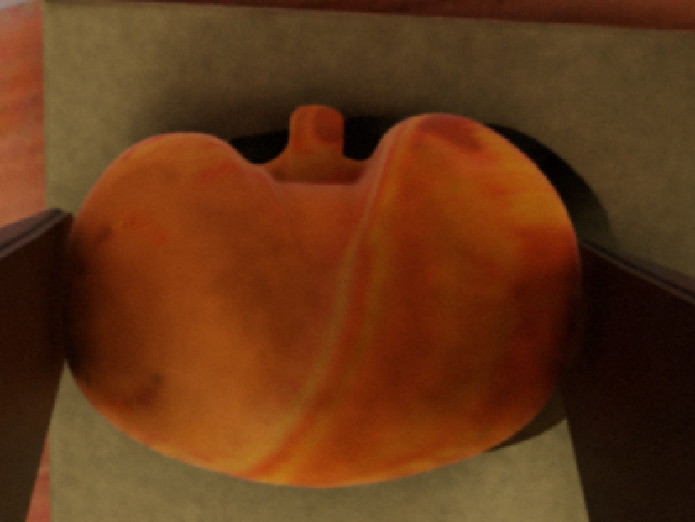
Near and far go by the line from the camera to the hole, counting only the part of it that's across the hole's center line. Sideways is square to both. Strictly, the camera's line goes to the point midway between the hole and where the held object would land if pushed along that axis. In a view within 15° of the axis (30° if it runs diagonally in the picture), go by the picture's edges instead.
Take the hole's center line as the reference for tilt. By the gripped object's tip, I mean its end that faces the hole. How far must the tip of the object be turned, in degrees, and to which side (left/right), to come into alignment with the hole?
10 degrees, right
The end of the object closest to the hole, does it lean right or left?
It leans left.
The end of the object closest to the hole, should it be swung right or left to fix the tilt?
It should be swung right.
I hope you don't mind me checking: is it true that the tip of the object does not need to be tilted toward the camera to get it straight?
No
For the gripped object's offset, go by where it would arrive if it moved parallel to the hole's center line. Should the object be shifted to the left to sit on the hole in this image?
No
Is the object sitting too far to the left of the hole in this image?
Yes
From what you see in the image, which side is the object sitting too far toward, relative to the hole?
The left
